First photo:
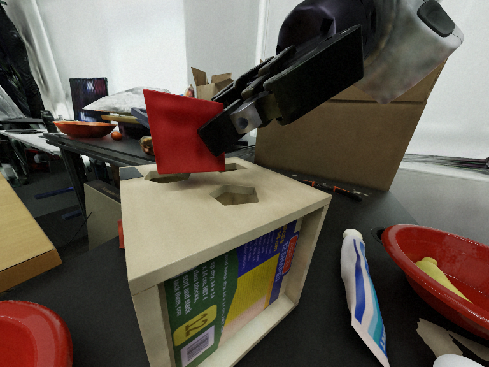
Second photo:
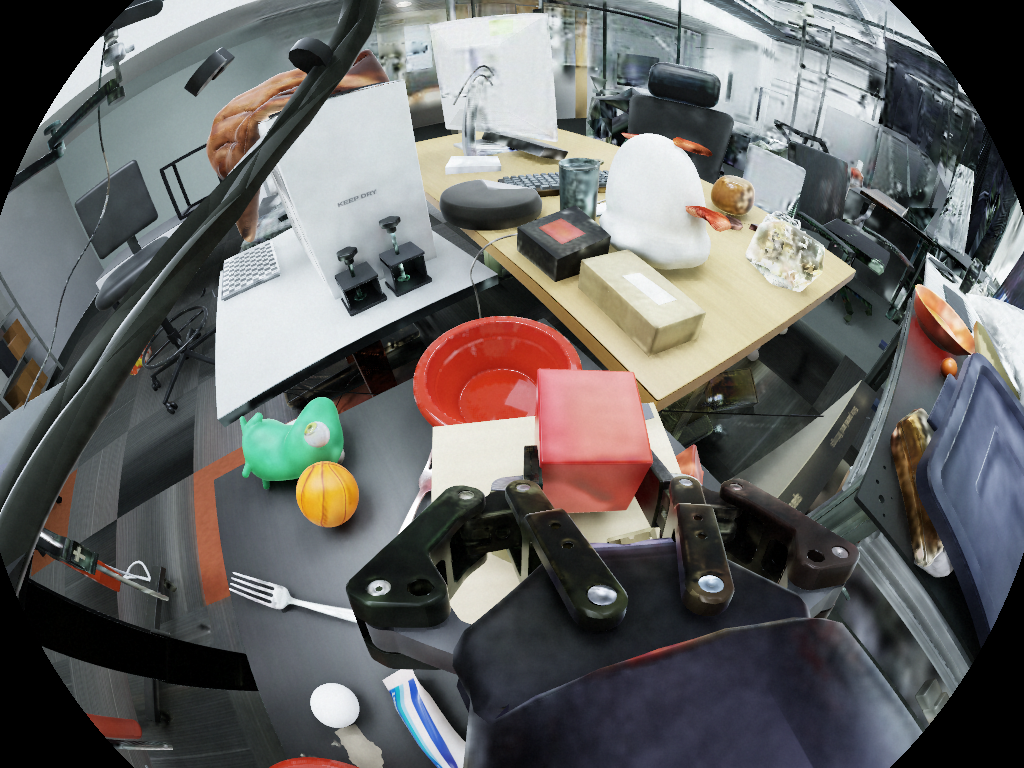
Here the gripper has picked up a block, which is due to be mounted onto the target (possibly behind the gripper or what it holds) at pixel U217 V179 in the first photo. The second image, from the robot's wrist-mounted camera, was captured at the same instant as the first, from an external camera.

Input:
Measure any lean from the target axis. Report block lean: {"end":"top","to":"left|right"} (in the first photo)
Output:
{"end":"top","to":"right"}
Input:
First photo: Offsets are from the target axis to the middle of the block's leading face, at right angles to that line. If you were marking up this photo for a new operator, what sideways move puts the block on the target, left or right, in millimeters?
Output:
Right, 23.6 mm
